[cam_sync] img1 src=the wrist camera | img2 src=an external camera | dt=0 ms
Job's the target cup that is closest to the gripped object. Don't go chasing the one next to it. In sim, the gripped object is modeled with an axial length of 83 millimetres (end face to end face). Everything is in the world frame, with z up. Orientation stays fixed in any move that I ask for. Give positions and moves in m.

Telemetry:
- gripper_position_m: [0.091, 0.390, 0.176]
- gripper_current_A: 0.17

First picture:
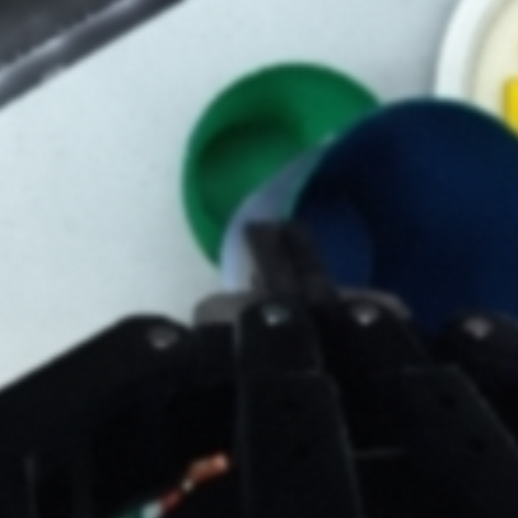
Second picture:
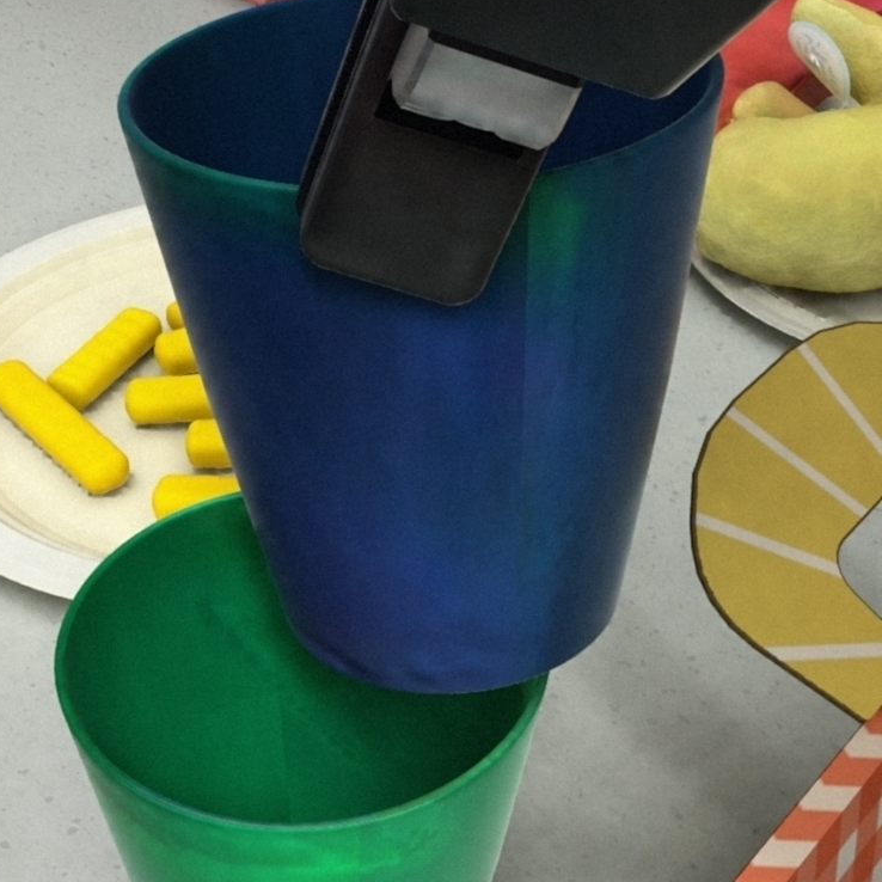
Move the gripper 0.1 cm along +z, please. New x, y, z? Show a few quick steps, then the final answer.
Now at [0.091, 0.390, 0.176]
Move by [0.000, 0.000, 0.001]
x: 0.091 + 0.000 = 0.091
y: 0.390 + 0.000 = 0.390
z: 0.176 + 0.001 = 0.177
Final answer: [0.091, 0.390, 0.177]
